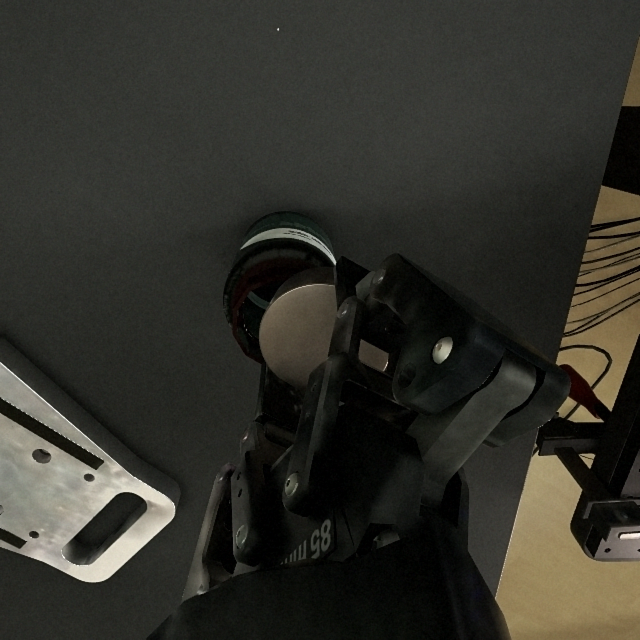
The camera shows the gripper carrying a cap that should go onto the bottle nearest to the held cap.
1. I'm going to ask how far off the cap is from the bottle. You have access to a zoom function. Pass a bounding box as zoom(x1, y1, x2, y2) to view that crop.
zoom(210, 160, 530, 480)
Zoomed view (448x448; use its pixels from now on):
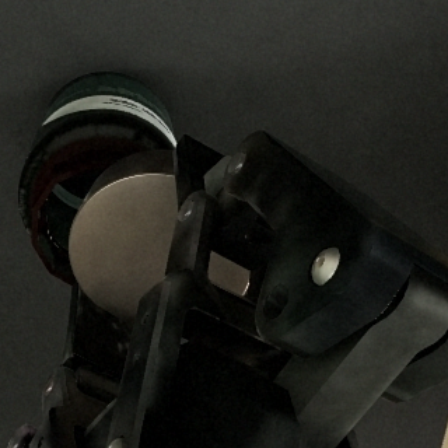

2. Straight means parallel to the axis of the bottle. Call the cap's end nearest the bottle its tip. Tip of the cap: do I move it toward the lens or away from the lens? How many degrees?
Away from the lens, 3°

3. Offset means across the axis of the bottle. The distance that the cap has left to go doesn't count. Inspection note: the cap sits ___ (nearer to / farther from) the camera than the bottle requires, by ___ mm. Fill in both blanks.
Nearer to, 4.8 mm

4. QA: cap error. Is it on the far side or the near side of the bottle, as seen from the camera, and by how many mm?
Near side, 4.8 mm

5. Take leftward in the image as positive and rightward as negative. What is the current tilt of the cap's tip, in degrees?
-11°

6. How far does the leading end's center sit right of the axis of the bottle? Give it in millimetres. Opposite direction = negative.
20.9

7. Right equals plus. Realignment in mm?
-20.9 mm

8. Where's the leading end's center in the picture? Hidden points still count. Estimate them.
[166, 229]

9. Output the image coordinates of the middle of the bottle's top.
[102, 231]

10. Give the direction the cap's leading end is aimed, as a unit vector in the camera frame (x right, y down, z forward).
[0.14, -0.46, 0.88]

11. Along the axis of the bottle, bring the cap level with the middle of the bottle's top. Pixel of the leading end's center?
[164, 214]

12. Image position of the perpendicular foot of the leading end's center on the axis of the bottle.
[101, 247]

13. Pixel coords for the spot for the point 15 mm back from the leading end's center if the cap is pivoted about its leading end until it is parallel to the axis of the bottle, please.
[170, 250]
